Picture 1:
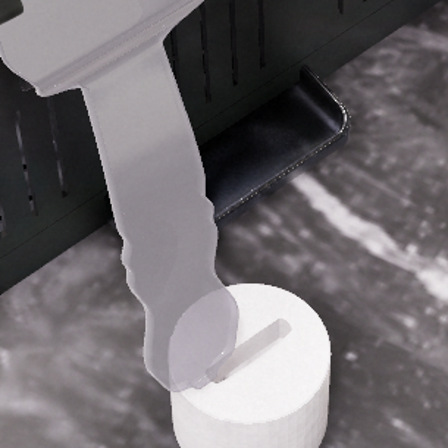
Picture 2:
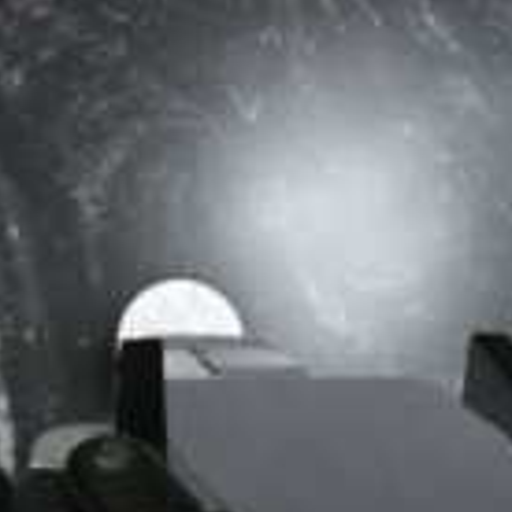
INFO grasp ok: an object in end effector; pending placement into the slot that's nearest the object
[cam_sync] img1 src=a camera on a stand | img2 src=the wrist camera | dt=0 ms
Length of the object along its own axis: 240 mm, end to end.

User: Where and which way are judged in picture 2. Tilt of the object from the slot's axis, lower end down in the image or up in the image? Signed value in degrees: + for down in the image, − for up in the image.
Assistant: -12.5
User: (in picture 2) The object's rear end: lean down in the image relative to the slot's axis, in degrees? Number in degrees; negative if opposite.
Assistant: 12.5
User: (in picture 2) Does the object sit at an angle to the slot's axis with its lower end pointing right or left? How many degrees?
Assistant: Right, 0.8°
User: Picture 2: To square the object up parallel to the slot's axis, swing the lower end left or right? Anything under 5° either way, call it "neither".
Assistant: neither
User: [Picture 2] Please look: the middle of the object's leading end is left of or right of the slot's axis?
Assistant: Right
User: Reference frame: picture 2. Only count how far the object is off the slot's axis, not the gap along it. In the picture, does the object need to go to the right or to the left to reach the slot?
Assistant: It needs to go to the left.
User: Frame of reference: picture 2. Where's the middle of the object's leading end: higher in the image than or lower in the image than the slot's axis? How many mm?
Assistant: 0 mm
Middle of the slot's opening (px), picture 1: [249, 351]
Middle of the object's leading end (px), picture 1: [205, 383]
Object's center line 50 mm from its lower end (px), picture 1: [173, 248]
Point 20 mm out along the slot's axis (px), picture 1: [249, 310]
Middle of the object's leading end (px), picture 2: [225, 340]
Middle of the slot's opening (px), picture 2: [180, 341]
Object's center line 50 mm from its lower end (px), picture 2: [245, 358]
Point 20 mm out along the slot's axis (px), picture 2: [185, 334]
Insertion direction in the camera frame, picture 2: [0.00, 0.20, 0.98]
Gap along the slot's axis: 1 mm
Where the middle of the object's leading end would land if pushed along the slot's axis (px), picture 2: [225, 340]
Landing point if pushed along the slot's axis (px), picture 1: [205, 384]
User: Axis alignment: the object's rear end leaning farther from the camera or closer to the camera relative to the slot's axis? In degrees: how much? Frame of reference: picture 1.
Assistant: Farther, 10.4°
